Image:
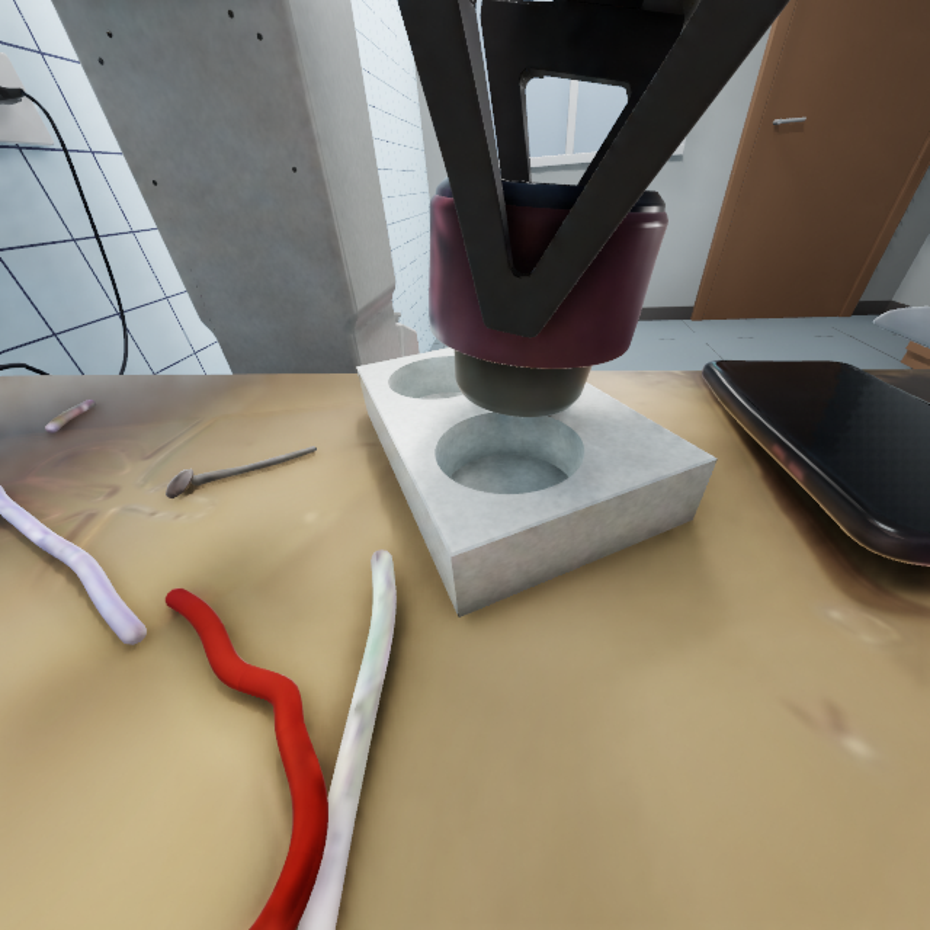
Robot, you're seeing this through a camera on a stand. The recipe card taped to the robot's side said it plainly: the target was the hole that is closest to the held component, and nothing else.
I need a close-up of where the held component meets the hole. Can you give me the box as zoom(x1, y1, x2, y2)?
zoom(410, 200, 840, 630)
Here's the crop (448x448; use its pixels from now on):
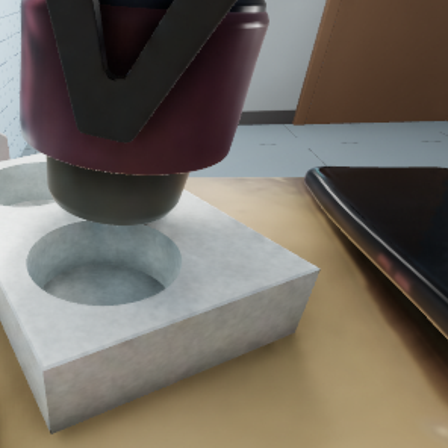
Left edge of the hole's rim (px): (27, 255)
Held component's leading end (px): (111, 196)
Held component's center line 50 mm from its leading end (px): (135, 44)
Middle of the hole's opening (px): (102, 255)
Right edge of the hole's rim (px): (182, 256)

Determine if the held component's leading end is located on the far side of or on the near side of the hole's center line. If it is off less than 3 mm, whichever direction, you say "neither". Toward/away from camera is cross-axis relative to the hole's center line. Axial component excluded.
Far side
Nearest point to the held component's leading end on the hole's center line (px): (102, 221)
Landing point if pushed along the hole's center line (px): (111, 228)

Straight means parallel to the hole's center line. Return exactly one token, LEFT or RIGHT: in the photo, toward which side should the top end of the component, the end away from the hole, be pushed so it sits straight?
LEFT
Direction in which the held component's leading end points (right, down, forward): [-0.06, 0.79, 0.61]
